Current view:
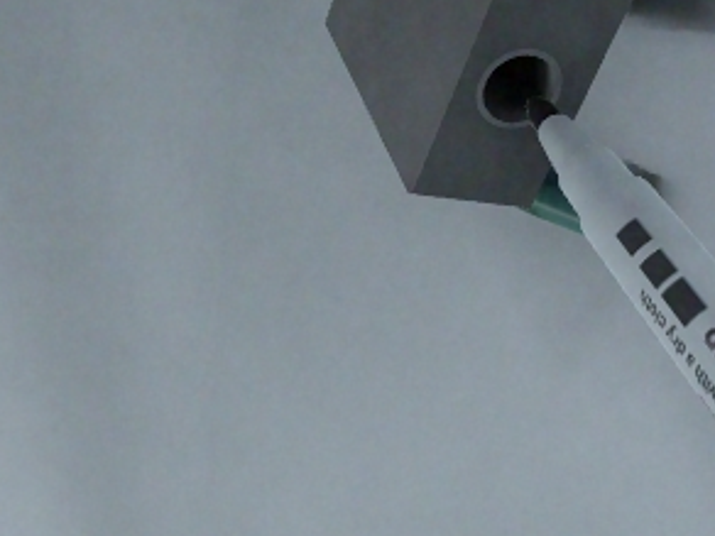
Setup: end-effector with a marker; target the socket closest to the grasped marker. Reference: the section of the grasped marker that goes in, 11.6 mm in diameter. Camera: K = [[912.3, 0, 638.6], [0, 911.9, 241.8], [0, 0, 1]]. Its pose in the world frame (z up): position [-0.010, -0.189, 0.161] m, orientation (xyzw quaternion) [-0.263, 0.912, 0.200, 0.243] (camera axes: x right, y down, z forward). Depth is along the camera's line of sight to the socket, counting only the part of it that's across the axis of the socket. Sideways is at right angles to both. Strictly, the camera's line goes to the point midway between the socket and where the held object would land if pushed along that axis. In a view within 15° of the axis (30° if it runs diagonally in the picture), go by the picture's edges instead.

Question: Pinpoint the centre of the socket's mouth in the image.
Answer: (520, 89)

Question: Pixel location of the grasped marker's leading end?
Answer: (531, 100)

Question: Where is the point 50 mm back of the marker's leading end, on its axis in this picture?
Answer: (694, 308)

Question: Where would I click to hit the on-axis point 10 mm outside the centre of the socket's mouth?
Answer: (544, 123)

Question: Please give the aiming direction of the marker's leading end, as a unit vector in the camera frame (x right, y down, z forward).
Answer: [-0.48, -0.61, 0.63]

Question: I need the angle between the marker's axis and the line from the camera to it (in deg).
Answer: 40 degrees

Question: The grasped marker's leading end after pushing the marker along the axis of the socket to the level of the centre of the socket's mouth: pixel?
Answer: (527, 94)

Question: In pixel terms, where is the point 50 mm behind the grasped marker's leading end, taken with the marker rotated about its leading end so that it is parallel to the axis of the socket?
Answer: (683, 312)

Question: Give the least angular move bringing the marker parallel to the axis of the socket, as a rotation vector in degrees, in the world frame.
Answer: [0, 2, -1]

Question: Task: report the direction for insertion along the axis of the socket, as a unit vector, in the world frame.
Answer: [0.91, 0.00, -0.41]

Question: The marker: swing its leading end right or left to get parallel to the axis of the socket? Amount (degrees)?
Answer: right, 2 degrees

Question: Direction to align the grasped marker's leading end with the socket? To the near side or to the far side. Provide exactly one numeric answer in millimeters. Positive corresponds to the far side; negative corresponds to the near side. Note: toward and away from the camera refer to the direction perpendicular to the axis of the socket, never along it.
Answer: -2

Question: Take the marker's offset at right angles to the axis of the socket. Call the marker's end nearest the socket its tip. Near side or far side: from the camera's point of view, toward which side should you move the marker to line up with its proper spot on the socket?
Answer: Near side

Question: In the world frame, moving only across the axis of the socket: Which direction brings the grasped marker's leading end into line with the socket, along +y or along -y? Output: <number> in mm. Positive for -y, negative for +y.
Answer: +1

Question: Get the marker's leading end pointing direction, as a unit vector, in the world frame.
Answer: [0.92, 0.01, -0.39]

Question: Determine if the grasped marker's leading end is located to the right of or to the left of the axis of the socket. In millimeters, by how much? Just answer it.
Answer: right, 1 mm
